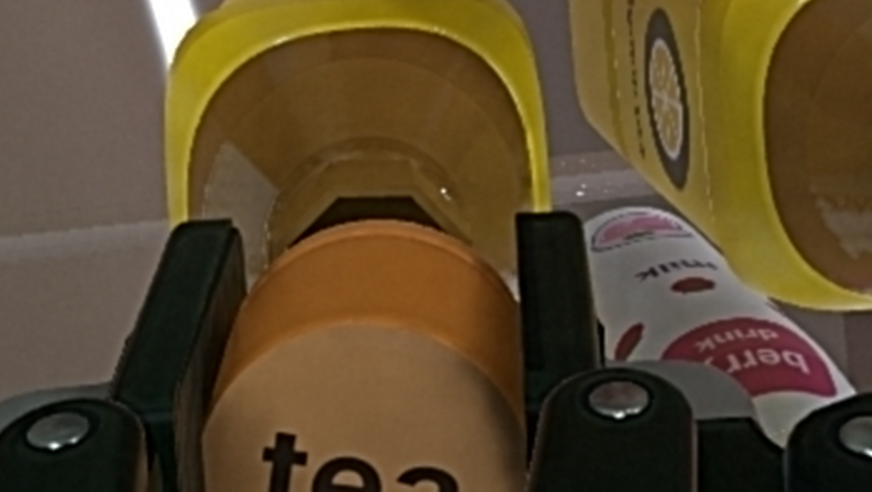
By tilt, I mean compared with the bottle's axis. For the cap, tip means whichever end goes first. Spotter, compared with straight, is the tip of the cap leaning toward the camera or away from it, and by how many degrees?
Toward the camera, 11.7°
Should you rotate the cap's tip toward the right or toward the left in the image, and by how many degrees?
Toward the left, 8.0°
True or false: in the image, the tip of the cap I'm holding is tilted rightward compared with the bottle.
True
